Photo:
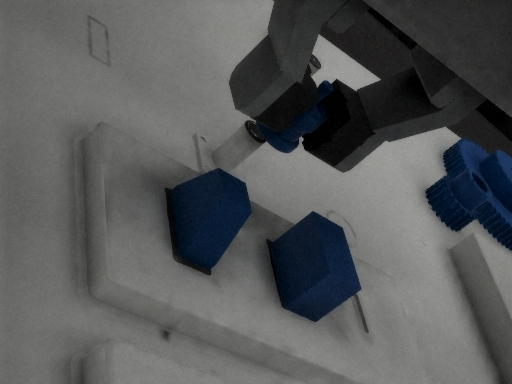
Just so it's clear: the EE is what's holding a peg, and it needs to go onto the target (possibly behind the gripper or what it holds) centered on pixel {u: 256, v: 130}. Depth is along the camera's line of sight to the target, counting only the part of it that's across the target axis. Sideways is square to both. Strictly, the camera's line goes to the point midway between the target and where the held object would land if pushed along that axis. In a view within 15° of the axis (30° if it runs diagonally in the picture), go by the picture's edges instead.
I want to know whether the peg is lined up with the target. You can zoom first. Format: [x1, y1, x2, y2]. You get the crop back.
[220, 30, 370, 180]
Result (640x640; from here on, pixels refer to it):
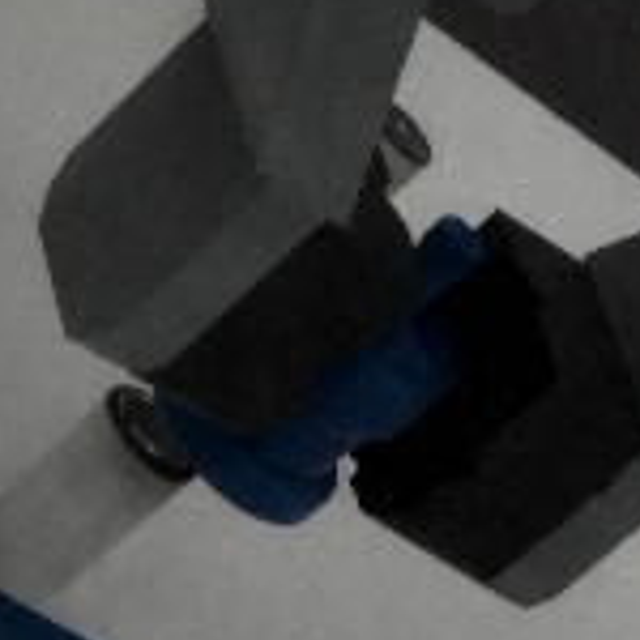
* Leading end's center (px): [228, 443]
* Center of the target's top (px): [156, 430]
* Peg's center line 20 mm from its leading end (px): [439, 255]
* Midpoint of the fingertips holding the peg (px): [265, 429]
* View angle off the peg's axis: 66°
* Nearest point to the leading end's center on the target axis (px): [198, 391]
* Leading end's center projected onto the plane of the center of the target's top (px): [185, 481]

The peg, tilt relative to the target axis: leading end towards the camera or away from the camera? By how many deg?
Away, 1°

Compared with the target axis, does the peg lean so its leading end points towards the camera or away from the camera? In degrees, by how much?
Away, 1°

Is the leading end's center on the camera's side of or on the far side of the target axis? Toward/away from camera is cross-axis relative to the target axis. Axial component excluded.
Camera's side

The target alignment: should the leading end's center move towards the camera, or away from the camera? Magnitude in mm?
Away, 2.1 mm

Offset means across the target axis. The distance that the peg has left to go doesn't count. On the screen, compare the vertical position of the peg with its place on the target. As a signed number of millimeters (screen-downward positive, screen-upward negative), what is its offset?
+3.9 mm

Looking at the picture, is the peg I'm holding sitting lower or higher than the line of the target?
lower
